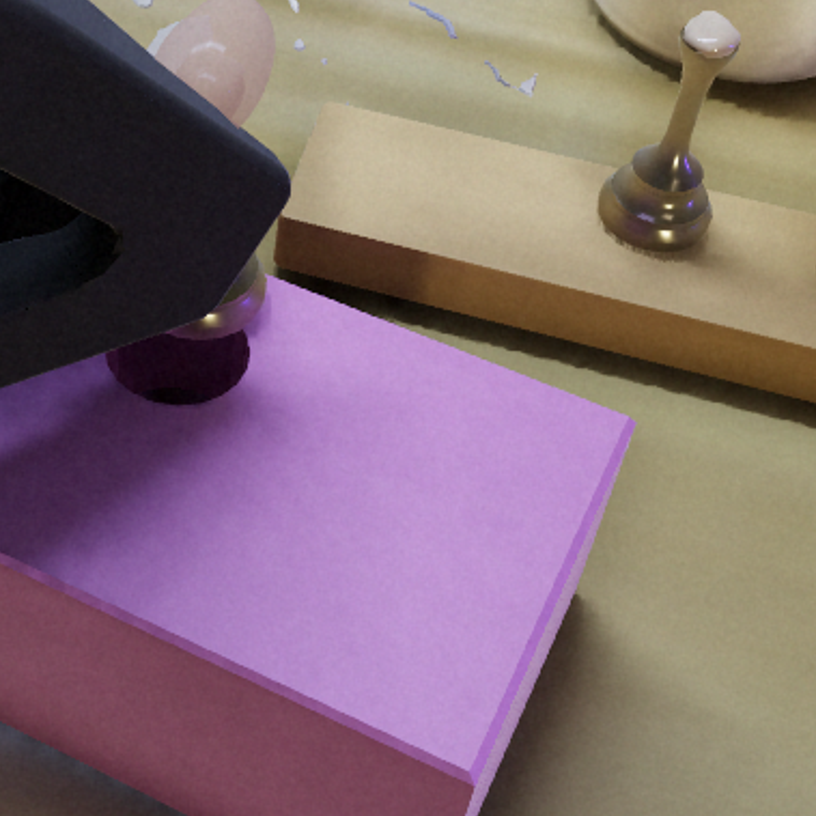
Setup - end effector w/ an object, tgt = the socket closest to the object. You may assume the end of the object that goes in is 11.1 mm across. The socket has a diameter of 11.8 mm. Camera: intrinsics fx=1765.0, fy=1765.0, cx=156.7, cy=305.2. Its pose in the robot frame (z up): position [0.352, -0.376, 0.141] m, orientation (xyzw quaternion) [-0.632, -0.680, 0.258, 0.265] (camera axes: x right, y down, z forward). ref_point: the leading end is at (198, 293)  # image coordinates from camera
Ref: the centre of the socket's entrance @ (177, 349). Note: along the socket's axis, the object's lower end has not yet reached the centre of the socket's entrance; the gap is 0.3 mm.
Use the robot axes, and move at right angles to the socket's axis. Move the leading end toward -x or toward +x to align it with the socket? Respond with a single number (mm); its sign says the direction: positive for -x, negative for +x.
-6.3
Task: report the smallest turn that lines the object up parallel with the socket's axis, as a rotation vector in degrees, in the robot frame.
[-1, -1, 0]
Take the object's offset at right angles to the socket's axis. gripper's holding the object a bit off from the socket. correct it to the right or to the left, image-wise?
to the left
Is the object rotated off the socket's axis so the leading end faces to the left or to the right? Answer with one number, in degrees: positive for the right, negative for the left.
1
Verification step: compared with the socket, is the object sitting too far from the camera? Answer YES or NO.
YES
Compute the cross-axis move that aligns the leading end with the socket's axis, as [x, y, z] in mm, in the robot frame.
[6.3, -1.4, 0.0]
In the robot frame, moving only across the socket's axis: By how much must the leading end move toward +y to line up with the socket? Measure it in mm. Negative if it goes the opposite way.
-1.4
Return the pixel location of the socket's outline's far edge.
(181, 296)
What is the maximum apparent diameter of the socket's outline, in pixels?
146
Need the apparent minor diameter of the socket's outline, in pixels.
108
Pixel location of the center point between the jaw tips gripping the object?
(214, 210)
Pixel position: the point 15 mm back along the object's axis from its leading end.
(204, 160)
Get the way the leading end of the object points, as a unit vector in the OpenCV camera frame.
[-0.02, 0.68, 0.73]
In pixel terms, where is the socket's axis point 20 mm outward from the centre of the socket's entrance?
(189, 166)
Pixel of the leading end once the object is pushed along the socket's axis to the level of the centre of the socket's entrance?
(198, 295)
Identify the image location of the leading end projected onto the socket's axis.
(177, 347)
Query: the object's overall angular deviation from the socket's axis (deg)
1
